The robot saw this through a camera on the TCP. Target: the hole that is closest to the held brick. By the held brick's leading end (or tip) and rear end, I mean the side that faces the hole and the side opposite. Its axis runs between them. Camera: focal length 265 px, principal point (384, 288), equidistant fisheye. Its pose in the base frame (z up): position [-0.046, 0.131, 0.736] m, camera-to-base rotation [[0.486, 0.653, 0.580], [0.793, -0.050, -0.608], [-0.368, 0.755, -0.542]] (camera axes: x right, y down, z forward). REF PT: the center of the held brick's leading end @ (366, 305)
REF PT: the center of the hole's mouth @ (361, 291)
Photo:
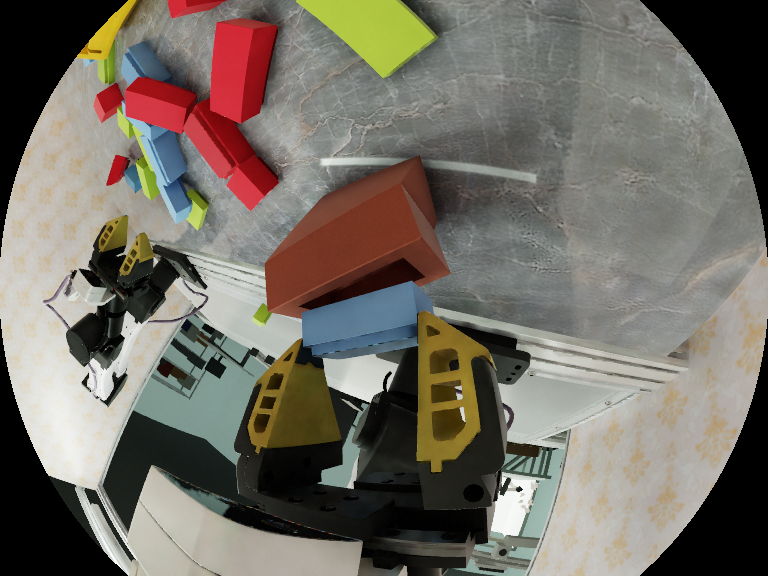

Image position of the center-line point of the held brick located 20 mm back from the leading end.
(369, 342)
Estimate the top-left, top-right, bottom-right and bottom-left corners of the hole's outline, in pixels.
(298, 306), (403, 257), (425, 276), (333, 315)
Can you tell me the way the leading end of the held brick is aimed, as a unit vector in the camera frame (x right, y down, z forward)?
[-0.12, -0.92, 0.37]
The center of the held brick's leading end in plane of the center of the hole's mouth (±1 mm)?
no
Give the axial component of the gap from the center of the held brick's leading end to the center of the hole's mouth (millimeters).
8.2 mm
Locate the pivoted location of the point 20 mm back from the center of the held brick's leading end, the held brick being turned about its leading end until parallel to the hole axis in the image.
(374, 341)
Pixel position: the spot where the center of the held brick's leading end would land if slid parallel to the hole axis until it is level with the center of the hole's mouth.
(362, 291)
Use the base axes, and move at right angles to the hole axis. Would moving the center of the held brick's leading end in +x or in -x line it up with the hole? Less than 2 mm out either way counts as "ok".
ok
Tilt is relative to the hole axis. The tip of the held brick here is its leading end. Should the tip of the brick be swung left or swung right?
It should be swung left.
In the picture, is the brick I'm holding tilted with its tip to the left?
No
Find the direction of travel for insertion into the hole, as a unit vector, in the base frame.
[-0.50, -0.36, -0.79]
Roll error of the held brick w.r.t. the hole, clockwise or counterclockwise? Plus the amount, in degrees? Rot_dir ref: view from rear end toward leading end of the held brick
clockwise, 2 degrees
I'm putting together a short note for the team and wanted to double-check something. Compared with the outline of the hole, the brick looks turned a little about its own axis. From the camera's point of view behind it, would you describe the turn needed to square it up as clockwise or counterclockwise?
Counterclockwise
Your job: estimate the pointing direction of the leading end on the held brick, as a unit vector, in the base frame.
[-0.45, -0.27, -0.85]
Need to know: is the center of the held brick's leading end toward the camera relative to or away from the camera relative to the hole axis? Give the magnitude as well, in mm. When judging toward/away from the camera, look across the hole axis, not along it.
away, 0.3 mm
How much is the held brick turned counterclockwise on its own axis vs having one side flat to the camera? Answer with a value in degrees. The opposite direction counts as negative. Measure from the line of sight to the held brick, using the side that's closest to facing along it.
27
